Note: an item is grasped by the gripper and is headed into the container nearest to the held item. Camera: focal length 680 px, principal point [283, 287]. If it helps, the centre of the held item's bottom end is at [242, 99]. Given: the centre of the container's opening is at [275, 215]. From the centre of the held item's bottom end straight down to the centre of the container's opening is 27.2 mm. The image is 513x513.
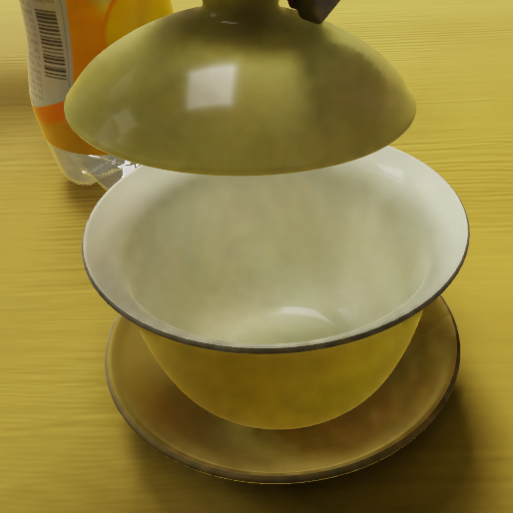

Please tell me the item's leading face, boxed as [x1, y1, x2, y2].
[65, 48, 415, 177]

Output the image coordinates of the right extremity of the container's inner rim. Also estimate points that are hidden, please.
[456, 203]

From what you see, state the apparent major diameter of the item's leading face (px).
350

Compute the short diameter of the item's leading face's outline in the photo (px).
130

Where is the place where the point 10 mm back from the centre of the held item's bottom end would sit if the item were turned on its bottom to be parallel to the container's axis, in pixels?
[238, 54]

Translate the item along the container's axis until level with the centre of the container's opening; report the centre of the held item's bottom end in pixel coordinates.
[251, 205]

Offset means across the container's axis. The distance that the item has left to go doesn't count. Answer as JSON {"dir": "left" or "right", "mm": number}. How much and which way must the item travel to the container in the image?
{"dir": "right", "mm": 5}

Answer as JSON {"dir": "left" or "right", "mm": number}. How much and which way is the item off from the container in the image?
{"dir": "left", "mm": 5}

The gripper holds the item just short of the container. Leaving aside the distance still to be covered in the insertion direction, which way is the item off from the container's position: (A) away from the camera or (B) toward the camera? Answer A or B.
A

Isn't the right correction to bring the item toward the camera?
Yes

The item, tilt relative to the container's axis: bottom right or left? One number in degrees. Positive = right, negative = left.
-4

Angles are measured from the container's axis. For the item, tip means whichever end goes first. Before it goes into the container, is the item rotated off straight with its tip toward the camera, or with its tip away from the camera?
It's rotated with its tip toward the camera.
